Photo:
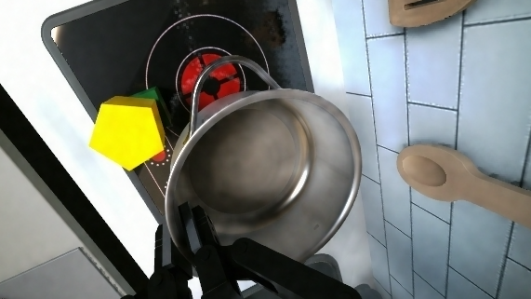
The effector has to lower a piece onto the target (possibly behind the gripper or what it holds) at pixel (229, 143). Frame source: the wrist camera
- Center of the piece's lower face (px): (245, 165)
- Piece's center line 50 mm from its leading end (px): (273, 197)
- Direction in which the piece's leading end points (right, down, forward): [-0.31, -0.38, 0.87]

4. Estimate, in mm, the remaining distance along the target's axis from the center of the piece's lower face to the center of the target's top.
Can't tell exactly from this far: probably 43 to 68 mm. A closer look would settle it.
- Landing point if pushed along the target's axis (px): (228, 143)
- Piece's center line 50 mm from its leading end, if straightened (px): (268, 196)

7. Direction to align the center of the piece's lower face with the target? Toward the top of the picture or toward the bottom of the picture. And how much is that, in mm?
0.0 mm

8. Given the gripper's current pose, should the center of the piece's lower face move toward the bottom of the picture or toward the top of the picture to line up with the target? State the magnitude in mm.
0.0 mm

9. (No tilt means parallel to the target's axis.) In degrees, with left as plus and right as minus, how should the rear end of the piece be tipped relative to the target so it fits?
+3°

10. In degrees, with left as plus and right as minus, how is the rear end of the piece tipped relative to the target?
-3°
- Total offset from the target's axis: 0.7 mm
